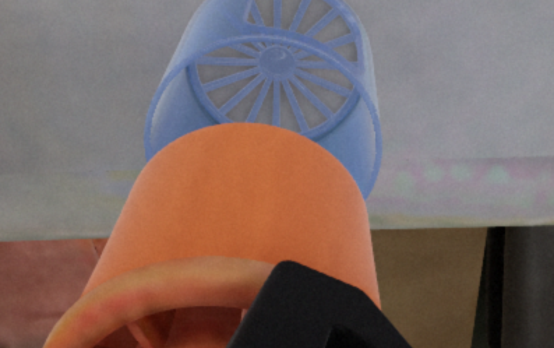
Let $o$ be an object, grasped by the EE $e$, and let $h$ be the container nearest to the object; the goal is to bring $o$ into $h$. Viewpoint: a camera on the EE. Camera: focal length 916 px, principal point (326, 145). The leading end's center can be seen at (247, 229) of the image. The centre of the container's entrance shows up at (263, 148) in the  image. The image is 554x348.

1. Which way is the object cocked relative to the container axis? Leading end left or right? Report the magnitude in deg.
Left, 0.7°
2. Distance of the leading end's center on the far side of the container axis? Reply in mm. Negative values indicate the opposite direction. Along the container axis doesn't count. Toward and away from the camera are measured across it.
+2.1
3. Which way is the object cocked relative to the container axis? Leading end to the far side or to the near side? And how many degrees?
Near side, 0.6°
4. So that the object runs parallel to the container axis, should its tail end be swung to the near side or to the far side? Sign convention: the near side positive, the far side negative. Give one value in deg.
+0.6
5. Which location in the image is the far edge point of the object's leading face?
(232, 324)
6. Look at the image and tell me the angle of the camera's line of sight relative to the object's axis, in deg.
33.4°
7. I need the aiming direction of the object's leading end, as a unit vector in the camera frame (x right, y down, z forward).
[0.00, -0.47, 0.88]
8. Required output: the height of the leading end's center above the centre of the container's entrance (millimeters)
32.4 mm
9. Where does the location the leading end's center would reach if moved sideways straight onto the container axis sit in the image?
(251, 221)
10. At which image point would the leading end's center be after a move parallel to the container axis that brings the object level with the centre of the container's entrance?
(260, 156)
